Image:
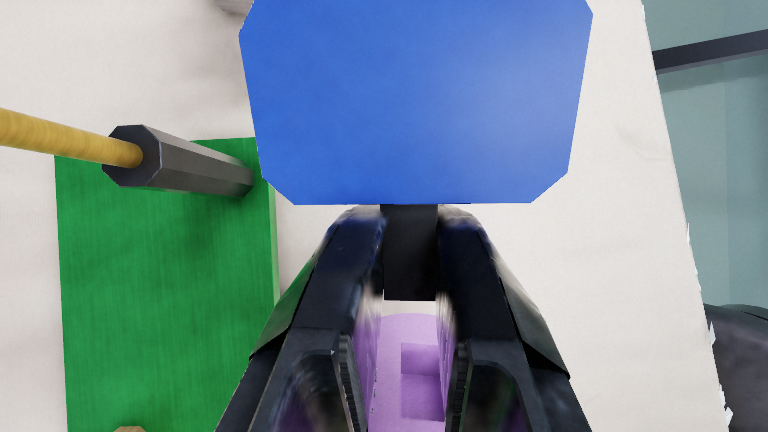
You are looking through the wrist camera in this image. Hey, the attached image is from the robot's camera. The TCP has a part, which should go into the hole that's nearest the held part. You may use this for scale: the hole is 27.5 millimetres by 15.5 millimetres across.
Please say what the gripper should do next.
Swing the part's rear end 5° right, pivoting on its leading end. Shift the part 8 mm right. Then slide it straight in.
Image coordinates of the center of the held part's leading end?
[410, 274]
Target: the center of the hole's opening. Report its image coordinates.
[426, 377]
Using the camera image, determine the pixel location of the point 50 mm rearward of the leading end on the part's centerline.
[408, 69]
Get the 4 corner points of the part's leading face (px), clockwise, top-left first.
[390, 254], [430, 254], [435, 302], [383, 301]
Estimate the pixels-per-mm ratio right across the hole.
3.4
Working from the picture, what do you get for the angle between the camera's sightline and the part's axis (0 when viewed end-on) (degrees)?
59°
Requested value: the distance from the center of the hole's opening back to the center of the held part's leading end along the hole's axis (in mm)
34 mm
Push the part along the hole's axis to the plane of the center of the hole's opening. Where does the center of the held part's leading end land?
[401, 371]
